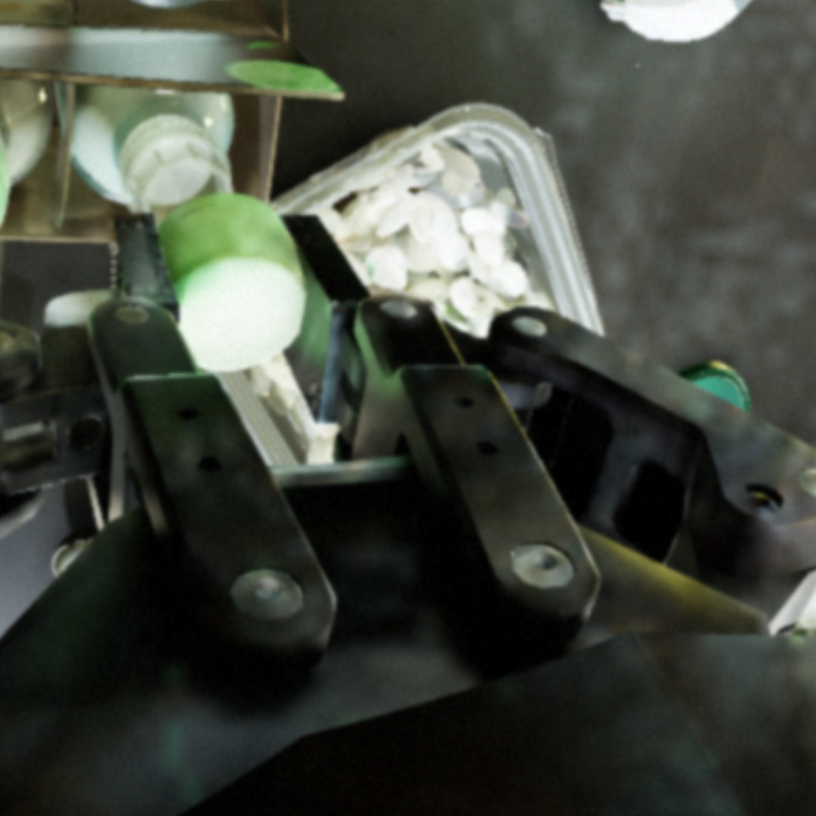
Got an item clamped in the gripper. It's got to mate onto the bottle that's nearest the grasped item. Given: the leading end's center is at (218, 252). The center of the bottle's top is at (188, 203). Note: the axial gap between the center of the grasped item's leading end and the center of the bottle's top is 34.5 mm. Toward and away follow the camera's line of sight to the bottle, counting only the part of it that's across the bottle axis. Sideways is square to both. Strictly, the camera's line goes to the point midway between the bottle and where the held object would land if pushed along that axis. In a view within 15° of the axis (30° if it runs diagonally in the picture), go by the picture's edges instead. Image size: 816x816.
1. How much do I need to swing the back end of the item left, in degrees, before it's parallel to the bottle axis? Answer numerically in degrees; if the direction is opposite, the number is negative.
-7

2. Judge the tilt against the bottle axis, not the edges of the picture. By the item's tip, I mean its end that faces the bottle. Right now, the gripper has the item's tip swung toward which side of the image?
Right

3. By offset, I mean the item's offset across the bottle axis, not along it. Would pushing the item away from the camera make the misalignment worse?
No

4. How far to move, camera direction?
3.0 mm away from the camera.

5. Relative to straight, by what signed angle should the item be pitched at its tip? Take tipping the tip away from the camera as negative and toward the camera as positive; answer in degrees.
-12°

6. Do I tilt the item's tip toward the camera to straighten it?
No.

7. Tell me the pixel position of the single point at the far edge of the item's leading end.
(244, 300)

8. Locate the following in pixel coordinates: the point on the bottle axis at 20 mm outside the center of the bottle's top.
(206, 238)

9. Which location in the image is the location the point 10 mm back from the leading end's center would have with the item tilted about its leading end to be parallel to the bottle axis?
(230, 275)

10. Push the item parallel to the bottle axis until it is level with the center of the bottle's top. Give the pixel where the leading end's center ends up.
(186, 189)
